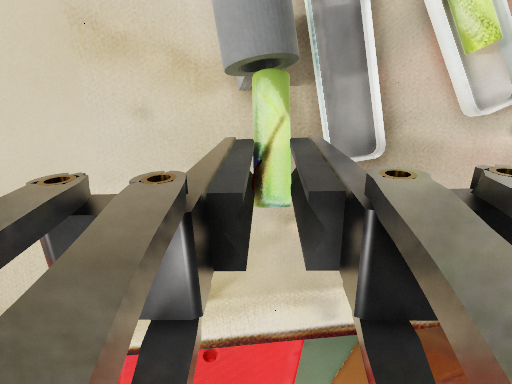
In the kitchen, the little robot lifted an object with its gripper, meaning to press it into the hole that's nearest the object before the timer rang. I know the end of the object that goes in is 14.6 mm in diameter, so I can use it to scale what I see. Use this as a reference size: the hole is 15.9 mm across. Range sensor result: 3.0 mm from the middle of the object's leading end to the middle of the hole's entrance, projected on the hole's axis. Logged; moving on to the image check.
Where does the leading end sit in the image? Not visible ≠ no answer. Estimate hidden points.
(270, 75)
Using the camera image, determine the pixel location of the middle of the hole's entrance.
(261, 65)
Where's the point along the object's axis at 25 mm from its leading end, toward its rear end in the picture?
(271, 138)
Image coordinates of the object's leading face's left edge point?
(252, 76)
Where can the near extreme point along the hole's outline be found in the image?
(260, 60)
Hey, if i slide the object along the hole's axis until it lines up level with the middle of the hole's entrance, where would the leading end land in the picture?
(269, 67)
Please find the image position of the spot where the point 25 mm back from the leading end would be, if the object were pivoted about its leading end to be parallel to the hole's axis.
(280, 138)
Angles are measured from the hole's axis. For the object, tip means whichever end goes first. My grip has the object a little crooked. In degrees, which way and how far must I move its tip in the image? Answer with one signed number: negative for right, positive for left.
8°
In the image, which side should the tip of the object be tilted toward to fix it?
Left
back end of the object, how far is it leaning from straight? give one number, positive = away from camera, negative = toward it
-11°
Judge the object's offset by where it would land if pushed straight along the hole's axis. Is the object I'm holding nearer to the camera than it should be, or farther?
It's farther than it should be.
